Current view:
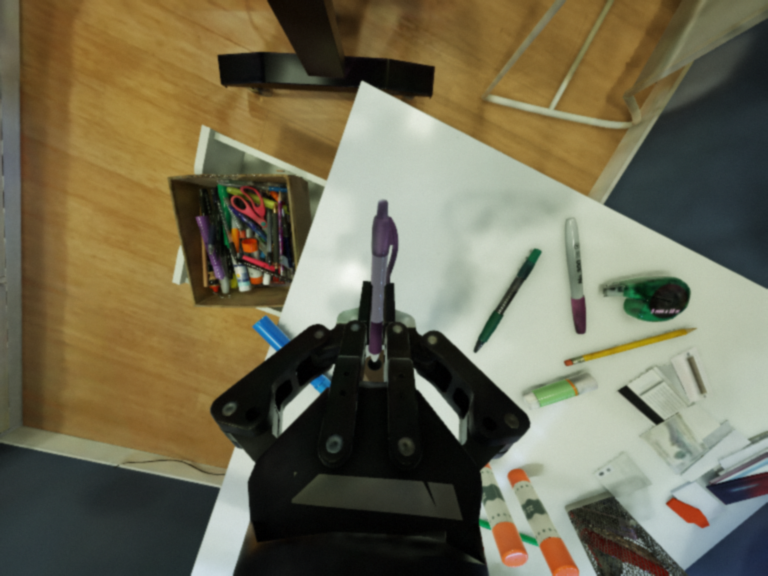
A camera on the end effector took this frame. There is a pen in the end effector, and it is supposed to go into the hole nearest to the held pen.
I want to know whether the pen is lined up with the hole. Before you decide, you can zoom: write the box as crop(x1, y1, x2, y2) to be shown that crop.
crop(310, 310, 410, 410)
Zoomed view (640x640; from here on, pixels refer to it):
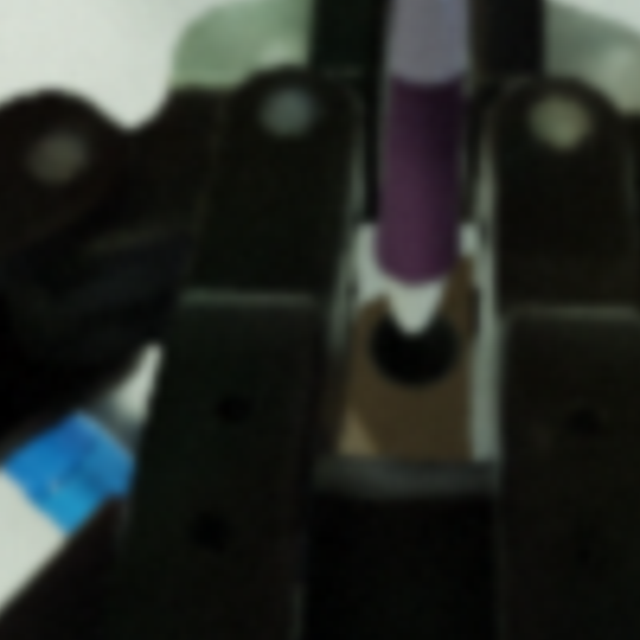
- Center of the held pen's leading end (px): (412, 319)
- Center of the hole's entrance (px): (414, 346)
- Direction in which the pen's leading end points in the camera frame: [-0.06, 0.77, 0.64]
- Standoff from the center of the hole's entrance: 15.1 mm
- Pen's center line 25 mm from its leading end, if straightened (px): (417, 210)
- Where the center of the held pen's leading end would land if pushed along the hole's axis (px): (410, 378)
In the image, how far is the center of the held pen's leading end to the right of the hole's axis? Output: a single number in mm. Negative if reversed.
-0.4
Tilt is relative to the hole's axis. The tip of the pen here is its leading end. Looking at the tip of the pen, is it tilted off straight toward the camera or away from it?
Toward
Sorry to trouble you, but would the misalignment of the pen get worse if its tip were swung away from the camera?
No
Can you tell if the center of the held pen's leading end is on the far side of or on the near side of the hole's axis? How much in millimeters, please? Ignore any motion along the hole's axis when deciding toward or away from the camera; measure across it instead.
5.2 mm to the near side
